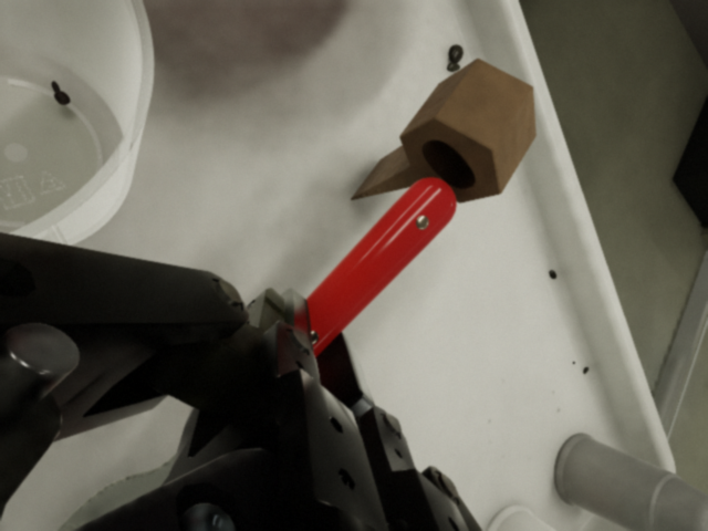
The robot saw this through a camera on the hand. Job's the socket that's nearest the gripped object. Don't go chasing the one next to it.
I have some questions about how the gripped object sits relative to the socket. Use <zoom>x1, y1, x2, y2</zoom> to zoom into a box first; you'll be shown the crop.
<zoom>280, 110, 520, 350</zoom>
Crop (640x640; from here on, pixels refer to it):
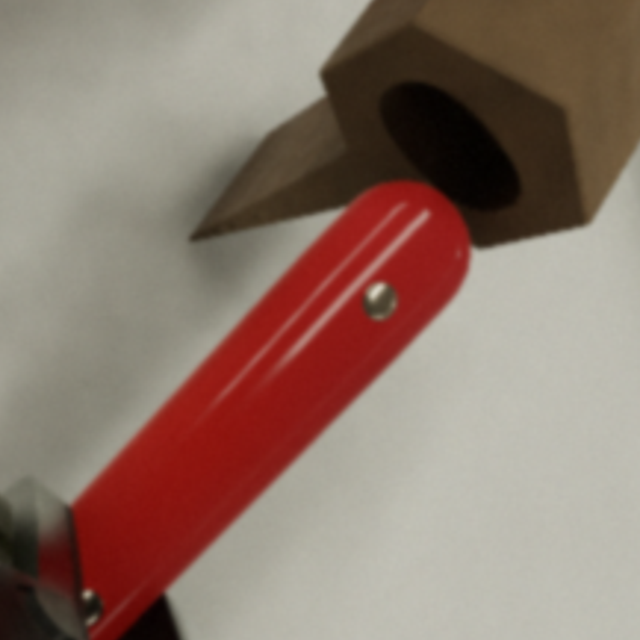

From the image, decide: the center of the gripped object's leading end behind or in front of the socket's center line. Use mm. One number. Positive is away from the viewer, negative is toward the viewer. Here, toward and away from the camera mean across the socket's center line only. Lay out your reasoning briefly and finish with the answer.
Leading end at [447, 205], socket at [449, 149]
Gap along the axis ≈ 3.3 mm
Pushed straight in, it lands at [460, 185]
Its miss has a component of 24.8 px away from the viewer
Scale that way ≈ 4.89 px/mm
Offset = 24.8 / 4.89 = 5.1 mm
So: 5.1

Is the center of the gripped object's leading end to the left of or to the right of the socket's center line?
Right

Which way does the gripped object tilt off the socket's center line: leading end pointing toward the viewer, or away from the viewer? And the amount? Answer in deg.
9° toward

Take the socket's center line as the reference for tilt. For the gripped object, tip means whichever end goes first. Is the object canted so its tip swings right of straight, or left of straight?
Right

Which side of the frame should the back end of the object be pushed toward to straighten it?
Right

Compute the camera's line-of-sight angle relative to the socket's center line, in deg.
55
